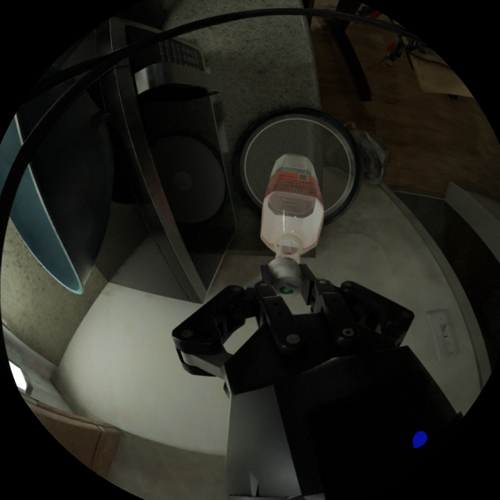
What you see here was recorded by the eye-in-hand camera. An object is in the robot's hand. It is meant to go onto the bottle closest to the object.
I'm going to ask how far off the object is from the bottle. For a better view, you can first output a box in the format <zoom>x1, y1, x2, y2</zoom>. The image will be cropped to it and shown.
<zoom>230, 200, 330, 300</zoom>
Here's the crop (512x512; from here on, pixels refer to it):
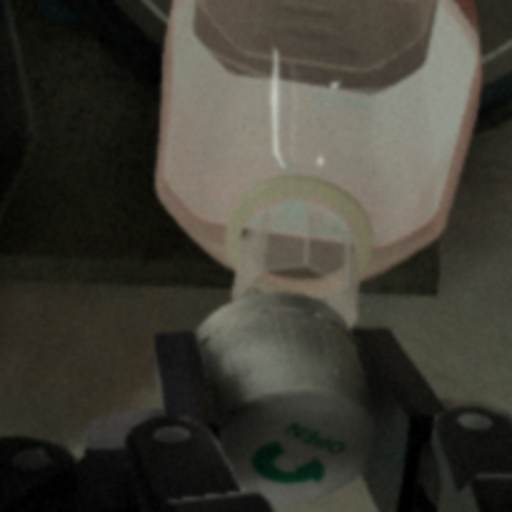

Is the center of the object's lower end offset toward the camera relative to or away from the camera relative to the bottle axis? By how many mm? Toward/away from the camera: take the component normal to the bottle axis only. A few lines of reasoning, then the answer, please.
Leading end at (267, 356), bottle at (295, 309)
Gap along the axis ≈ 18.2 mm
Pushed straight on, it lands at (276, 288)
Its miss has a component of 18.4 px toward the camera
Scale that way ≈ 3.74 px/mm
Offset = 18.4 / 3.74 = 4.9 mm
So: Toward, 4.9 mm

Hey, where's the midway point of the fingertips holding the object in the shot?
(269, 380)

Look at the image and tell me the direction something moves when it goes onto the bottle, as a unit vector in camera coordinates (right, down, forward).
[0.21, -0.65, 0.73]

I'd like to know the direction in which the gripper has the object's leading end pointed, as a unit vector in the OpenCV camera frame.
[-0.01, -0.61, 0.79]

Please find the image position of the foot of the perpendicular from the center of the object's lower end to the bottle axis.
(288, 377)
